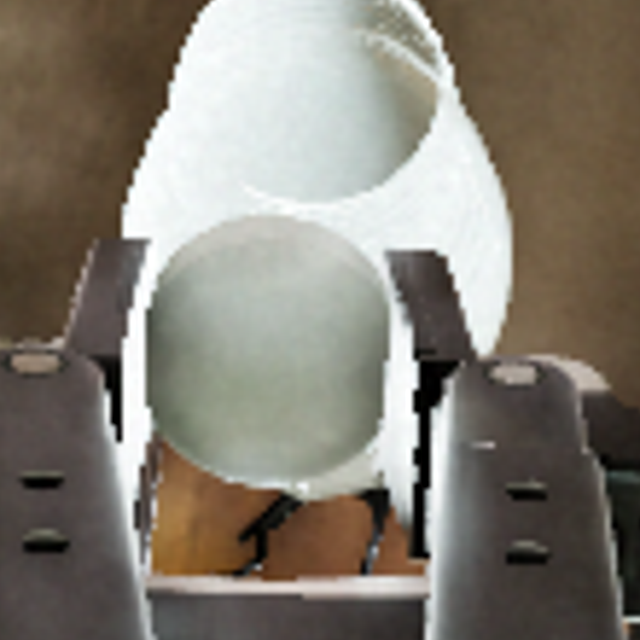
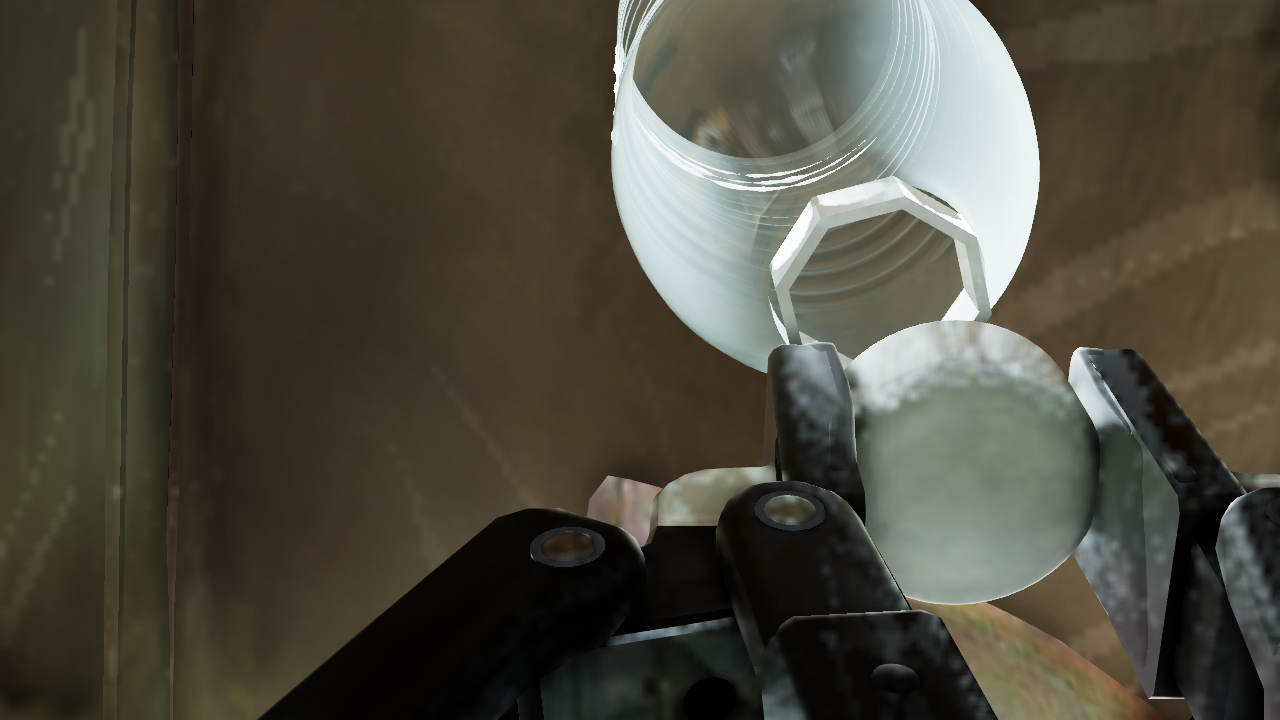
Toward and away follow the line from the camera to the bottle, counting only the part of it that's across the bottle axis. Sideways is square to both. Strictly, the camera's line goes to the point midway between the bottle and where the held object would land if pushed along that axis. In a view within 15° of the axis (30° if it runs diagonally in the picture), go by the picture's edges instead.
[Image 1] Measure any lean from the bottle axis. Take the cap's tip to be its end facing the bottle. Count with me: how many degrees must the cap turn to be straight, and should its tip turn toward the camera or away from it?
1.5 degrees, toward the camera.

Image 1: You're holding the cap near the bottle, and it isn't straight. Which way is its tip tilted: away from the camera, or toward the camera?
away

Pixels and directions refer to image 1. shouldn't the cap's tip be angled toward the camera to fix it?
yes

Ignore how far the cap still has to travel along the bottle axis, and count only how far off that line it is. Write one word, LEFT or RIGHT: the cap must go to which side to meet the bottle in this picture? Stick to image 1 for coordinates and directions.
RIGHT

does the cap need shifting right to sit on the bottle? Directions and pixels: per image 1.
yes

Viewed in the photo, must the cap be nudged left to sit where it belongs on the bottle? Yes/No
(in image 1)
No

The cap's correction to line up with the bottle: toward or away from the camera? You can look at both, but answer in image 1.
Away

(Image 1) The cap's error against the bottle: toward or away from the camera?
Toward

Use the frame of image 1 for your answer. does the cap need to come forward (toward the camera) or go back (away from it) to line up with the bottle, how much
back, 14.3 mm
